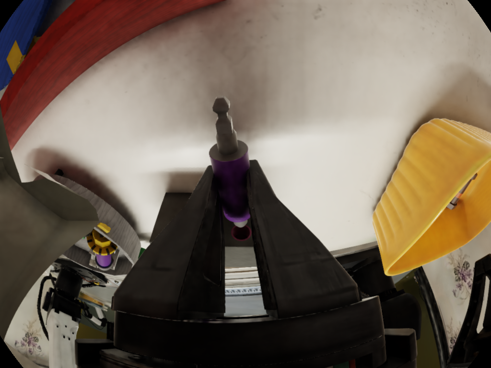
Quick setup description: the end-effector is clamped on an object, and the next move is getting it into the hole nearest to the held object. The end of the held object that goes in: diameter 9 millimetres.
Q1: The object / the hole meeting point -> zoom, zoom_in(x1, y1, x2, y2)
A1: zoom_in(190, 180, 290, 280)
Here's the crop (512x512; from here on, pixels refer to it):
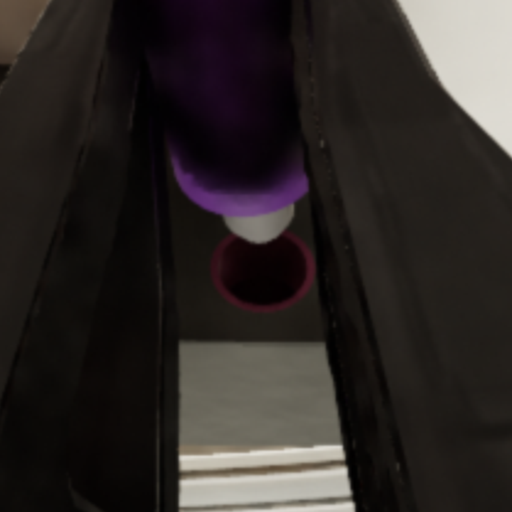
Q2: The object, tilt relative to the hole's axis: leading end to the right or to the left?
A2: right
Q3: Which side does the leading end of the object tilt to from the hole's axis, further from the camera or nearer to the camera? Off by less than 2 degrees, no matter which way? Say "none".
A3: none
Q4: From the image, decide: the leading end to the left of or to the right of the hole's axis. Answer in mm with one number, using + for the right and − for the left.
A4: -0.4
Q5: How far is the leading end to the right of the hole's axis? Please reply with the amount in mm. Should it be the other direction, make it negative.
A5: -0.4
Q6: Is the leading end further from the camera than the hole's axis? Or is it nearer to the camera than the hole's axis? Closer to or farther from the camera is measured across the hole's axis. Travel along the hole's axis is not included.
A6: further
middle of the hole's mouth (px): (262, 267)
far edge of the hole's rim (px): (263, 231)
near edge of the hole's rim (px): (261, 305)
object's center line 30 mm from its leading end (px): (232, 62)
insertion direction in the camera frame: [-0.03, 0.74, 0.68]
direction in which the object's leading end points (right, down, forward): [0.08, 0.72, 0.69]
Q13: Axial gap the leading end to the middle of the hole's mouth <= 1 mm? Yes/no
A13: no
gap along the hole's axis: 6.0 mm
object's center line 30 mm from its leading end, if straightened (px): (264, 57)
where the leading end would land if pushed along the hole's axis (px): (260, 250)
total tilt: 7 degrees
